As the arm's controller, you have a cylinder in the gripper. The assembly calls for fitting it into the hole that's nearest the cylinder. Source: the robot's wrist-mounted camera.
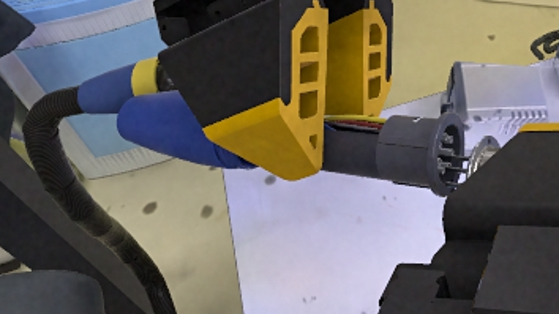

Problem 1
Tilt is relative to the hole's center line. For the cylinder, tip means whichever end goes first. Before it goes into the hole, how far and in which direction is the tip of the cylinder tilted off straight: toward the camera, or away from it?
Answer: 7° away from the camera
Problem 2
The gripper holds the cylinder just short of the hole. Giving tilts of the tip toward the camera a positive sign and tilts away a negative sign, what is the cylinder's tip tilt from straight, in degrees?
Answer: -7°
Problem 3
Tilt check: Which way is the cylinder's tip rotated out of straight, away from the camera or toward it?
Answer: The tip is rotated 7° away from the camera.
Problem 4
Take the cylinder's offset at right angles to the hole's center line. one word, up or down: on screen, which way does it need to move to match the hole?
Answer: up
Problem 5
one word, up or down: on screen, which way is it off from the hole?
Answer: down
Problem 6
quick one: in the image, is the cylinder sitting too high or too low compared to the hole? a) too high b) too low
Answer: b
